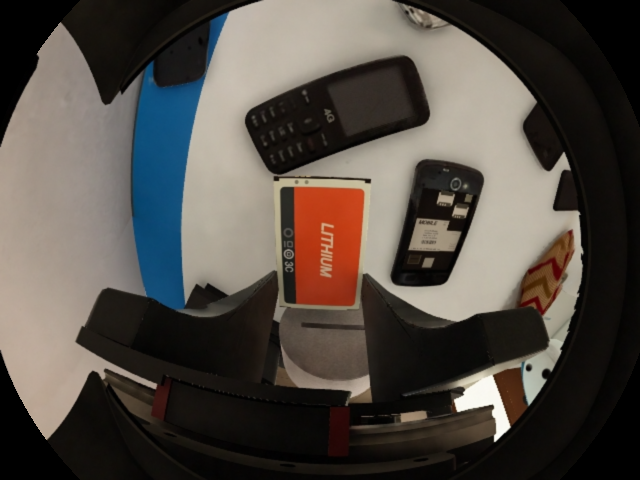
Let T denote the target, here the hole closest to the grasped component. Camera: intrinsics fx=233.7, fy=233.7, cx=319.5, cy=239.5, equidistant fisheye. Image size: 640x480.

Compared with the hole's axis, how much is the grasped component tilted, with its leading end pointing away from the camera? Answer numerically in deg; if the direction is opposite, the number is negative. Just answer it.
-13

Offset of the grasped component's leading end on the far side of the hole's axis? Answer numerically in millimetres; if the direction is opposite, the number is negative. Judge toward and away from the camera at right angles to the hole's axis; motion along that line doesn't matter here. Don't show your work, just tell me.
0.5

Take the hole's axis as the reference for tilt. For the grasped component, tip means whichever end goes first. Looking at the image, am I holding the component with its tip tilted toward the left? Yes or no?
No

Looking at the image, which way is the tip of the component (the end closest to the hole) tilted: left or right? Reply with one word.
right
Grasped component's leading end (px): [318, 307]
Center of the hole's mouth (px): [338, 326]
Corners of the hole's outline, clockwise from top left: [301, 322], [374, 325], [375, 330], [300, 327]
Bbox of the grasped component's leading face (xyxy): [280, 303, 357, 310]
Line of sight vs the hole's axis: 37°
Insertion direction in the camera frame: [-0.04, 0.84, 0.54]
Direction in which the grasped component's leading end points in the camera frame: [-0.02, 0.94, 0.34]
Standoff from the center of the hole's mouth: 19.6 mm
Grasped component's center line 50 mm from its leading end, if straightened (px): [322, 248]
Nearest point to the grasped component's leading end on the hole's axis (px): [341, 310]
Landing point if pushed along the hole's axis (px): [317, 324]
